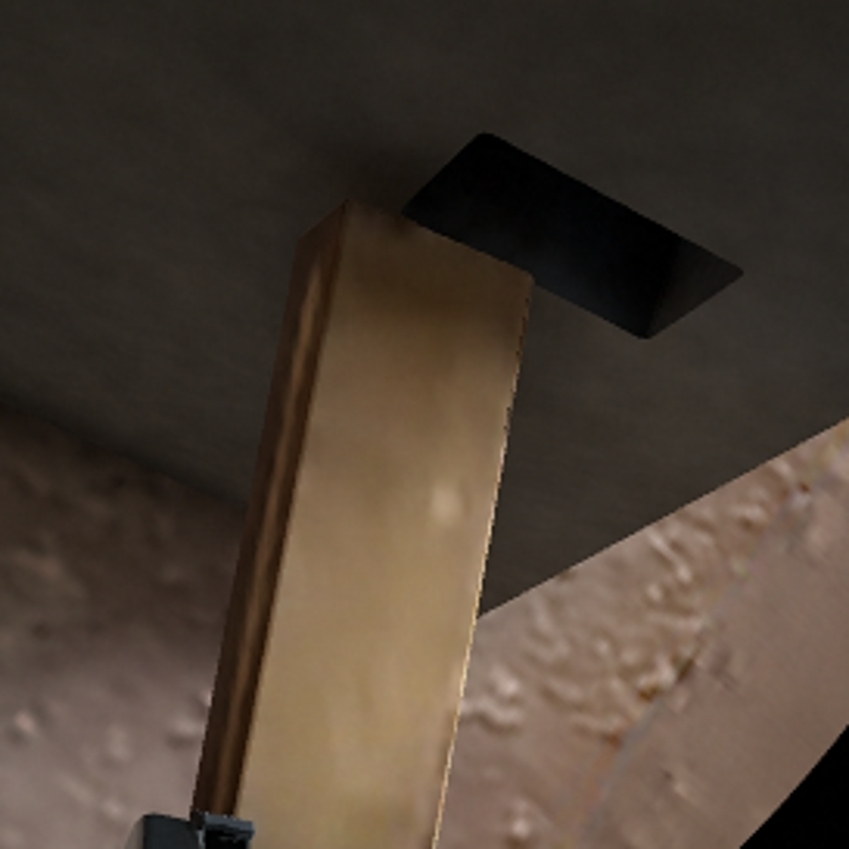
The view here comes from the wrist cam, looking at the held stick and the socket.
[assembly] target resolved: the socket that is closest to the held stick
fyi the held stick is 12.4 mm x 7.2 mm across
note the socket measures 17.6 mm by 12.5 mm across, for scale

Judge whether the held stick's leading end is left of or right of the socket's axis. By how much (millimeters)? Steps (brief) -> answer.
Leading end at (417, 247), socket at (569, 241)
Gap along the axis ≈ 2.7 mm
Pushed straight in, it lands at (431, 209)
Its miss has a component of 140.9 px left
Scale that way ≈ 17.13 px/mm
Offset = 140.9 / 17.13 = 8.2 mm
So: left, 8.2 mm
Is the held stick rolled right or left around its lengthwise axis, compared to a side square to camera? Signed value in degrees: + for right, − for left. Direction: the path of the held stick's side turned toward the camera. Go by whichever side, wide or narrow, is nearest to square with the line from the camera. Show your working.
Across its leading end, its midline runs from (320, 213) to (510, 280)
Square to the camera, that would run from (312, 228) to (521, 267)
So it's rolled about 21° right
So: 21
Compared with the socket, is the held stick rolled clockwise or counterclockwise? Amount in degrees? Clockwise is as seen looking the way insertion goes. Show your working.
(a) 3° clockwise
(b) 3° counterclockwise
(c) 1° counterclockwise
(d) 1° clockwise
Across its leading end, its midline runs from (320, 213) to (510, 280)
Matched to the socket, that would run from (318, 215) to (513, 279)
So it's rolled about 3° clockwise
So: a
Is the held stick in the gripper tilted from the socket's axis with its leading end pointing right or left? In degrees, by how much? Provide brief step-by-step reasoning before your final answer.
Leading end at (417, 247)
30 mm back along its center line: (331, 746)
If it were straight, that would be at (248, 715)
The difference has a component of 88.5 px right
At about 18.76 px/mm, that's 88.5 / 18.76 = 4.7 mm
Its tail end leans asin(4.7 / 30) = 9° that way, so its leading end points left
So: left, 9°
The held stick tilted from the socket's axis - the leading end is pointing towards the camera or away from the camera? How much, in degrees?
towards, 4°
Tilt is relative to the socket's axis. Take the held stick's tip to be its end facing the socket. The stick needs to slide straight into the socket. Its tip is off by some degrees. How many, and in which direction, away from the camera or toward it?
4 degrees, toward the camera.
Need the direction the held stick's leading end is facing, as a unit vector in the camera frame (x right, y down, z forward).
[0.13, -0.94, 0.31]
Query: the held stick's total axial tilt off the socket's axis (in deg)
10°
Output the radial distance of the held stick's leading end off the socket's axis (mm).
8.4 mm
